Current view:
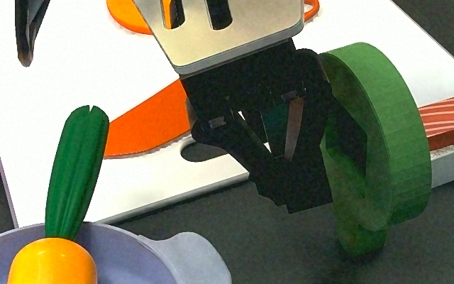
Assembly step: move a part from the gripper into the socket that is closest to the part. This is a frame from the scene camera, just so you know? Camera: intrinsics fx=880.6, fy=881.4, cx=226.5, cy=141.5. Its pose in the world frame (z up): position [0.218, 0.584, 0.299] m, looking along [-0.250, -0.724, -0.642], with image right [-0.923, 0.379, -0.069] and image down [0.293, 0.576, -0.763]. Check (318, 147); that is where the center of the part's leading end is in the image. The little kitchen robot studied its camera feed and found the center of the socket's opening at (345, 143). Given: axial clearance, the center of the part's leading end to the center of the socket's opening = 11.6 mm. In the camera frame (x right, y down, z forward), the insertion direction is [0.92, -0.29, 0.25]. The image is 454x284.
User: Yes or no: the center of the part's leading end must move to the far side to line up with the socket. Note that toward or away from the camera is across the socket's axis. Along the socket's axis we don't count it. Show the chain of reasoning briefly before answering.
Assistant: Leading end at (318, 147), socket at (345, 143)
Gap along the axis ≈ 11.6 mm
Pushed straight in, it lands at (341, 139)
Its miss has a component of 2.4 px to the far side
Scale that way ≈ 0.84 px/mm
Offset = 2.4 / 0.84 = 2.9 mm
=> no
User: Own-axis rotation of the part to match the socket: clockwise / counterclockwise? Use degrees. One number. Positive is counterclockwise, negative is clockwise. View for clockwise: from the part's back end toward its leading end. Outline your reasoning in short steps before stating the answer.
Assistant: Across its leading end, its midline runs from (310, 117) to (325, 176)
Matched to the socket, that would run from (311, 117) to (325, 175)
So it's rolled about 0°
=> 0
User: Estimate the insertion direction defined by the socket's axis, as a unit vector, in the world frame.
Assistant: [-1.00, 0.00, 0.00]
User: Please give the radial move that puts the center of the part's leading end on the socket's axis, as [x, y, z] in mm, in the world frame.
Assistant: [0.0, 3.3, 0.7]
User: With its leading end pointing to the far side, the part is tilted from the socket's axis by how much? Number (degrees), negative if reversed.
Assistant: -18
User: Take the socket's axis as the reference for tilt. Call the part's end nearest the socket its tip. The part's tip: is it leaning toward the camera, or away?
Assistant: toward
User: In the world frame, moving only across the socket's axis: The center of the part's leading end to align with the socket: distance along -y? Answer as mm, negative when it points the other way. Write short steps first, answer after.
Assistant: Move toward the bottom of the picture ≈ 1.8 mm, along [0.00, 0.69, -0.72]
Move to the far side ≈ -2.8 mm, along [0.00, -0.72, -0.69]
y: 1.8 × 0.69 + -2.8 × -0.72 = 3.3 mm
=> -3.3
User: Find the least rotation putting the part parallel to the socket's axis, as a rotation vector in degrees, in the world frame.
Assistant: [0, -10, 14]
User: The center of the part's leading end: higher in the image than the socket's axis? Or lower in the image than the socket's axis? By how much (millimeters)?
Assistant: 1.8 mm higher
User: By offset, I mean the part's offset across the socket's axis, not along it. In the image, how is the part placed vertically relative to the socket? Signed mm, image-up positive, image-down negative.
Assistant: +1.8 mm
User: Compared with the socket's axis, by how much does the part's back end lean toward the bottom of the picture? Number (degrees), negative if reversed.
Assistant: -3
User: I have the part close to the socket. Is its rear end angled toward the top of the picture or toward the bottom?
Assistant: Top
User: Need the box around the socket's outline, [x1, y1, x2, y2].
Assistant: [325, 86, 367, 199]
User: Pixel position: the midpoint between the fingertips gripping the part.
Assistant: (287, 169)
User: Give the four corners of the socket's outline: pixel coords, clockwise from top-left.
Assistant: (325, 86), (367, 134), (364, 199), (325, 150)
